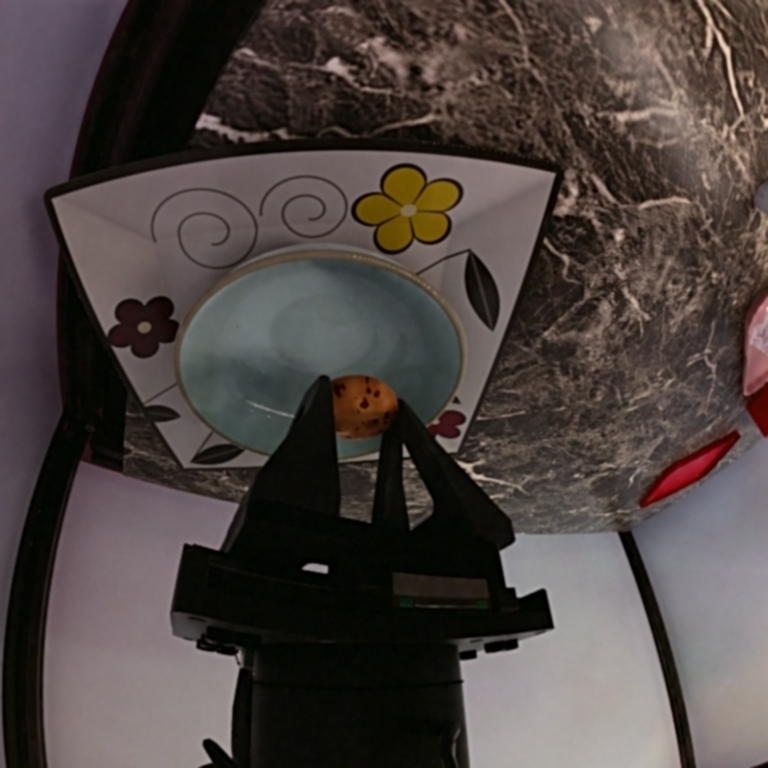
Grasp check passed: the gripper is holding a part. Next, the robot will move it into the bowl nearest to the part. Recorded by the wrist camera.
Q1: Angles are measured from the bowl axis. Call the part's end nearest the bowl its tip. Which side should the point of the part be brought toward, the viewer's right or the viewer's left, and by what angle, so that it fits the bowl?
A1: The viewer's left, 6°
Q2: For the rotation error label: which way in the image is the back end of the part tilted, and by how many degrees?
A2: Left, 6°
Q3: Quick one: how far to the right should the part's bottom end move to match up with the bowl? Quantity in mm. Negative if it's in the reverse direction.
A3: -14.2
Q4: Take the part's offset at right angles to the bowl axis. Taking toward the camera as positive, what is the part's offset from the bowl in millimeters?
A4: -9.5 mm
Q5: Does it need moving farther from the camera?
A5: No.
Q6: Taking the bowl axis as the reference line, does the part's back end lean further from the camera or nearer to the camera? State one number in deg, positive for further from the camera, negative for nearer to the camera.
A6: -5
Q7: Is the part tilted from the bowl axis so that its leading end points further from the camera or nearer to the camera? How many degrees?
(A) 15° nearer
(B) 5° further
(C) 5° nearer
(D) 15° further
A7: B
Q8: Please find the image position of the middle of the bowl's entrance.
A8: [320, 387]
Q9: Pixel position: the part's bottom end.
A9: [355, 403]
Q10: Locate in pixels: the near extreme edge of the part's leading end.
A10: [355, 372]
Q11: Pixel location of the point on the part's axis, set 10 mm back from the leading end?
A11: [355, 420]
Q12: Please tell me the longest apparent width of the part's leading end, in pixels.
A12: 82 px
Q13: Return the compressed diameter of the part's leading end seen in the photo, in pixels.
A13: 57 px
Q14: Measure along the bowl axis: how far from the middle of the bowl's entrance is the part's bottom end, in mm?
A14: 2.2 mm
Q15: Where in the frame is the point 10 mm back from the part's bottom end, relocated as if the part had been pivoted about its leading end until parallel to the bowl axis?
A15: [358, 422]
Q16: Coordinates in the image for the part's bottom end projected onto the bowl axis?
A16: [321, 391]
